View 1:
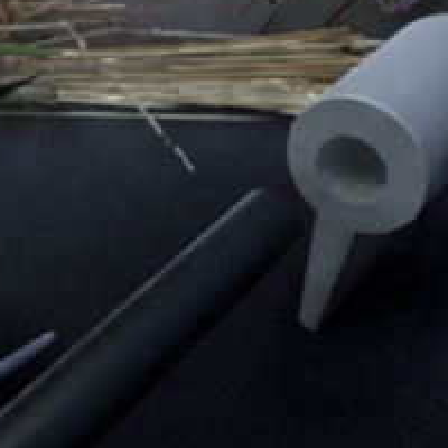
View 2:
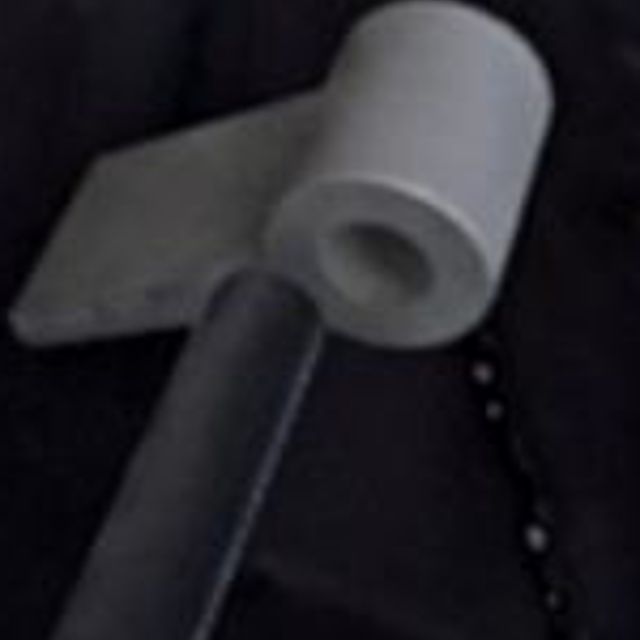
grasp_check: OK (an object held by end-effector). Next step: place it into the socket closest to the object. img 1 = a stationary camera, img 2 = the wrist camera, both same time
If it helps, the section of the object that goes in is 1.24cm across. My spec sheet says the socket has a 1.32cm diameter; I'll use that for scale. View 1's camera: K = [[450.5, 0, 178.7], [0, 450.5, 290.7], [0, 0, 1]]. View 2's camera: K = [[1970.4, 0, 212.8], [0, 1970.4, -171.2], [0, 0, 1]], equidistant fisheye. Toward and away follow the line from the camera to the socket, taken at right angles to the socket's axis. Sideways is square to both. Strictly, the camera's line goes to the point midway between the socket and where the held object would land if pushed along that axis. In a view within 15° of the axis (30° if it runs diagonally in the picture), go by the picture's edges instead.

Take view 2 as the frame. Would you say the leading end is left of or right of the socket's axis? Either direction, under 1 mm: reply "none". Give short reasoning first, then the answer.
Leading end at (268, 310), socket at (376, 265)
Gap along the axis ≈ 11.5 mm
Pushed straight in, it lands at (300, 235)
Its miss has a component of 82.1 px left
Scale that way ≈ 9.24 px/mm
Offset = 82.1 / 9.24 = 8.9 mm
So: left
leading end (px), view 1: (274, 218)
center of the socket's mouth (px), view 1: (349, 171)
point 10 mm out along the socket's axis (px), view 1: (315, 204)
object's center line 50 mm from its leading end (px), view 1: (49, 427)
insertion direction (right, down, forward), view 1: [0.69, -0.63, 0.36]
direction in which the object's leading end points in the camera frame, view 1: [0.69, -0.62, 0.37]
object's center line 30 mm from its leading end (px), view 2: (173, 533)
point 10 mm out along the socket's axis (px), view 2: (351, 332)
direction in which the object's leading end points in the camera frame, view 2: [0.31, -0.54, 0.78]
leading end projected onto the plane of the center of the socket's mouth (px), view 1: (312, 183)
